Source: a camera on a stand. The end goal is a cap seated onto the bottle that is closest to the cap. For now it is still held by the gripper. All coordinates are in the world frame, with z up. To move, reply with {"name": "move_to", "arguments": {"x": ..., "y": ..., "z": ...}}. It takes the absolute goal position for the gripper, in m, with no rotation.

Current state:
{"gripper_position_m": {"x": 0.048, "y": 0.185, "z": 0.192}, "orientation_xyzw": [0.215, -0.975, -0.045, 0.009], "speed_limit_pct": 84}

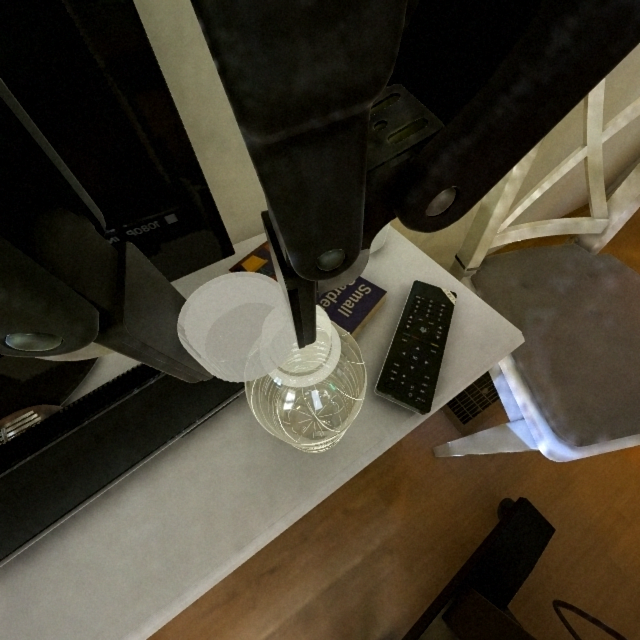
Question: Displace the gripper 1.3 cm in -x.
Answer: {"name": "move_to", "arguments": {"x": 0.035, "y": 0.185, "z": 0.192}}
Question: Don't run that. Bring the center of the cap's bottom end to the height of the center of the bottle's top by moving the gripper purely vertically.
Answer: {"name": "move_to", "arguments": {"x": 0.048, "y": 0.185, "z": 0.185}}
